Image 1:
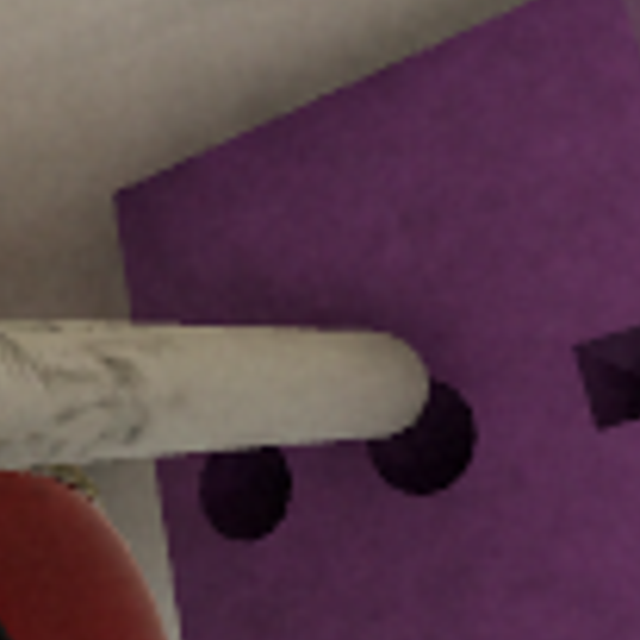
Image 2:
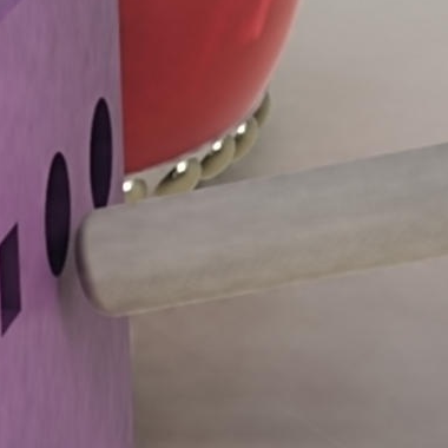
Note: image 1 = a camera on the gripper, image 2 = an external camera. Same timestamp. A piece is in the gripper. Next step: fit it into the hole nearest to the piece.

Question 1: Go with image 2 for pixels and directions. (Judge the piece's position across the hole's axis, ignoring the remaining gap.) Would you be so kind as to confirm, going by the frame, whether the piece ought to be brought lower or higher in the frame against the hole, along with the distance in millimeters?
Higher, 6.4 mm
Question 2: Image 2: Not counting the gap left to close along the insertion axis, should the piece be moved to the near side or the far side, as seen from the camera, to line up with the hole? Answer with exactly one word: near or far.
near
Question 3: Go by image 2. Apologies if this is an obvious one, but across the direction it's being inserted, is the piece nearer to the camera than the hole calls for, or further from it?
further
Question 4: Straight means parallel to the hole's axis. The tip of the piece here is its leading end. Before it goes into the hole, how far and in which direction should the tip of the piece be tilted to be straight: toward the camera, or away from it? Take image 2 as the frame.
6.3° toward the camera
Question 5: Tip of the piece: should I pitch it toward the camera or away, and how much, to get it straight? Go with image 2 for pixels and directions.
Toward, 6.3°
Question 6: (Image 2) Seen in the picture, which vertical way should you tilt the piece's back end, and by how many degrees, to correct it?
Down, 11.3°
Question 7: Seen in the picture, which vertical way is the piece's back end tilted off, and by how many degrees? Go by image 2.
Up, 11.3°
